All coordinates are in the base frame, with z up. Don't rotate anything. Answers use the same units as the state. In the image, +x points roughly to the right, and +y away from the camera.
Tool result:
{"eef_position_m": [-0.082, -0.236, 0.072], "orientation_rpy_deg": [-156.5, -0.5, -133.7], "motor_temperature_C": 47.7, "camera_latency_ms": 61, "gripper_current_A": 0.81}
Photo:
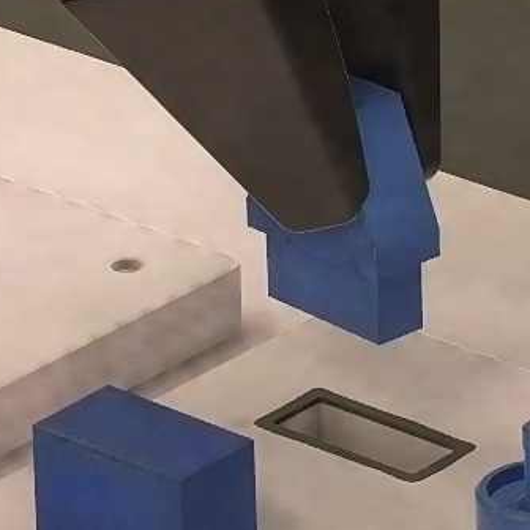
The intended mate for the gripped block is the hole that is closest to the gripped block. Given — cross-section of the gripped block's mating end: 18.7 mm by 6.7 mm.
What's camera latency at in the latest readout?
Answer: 61 ms
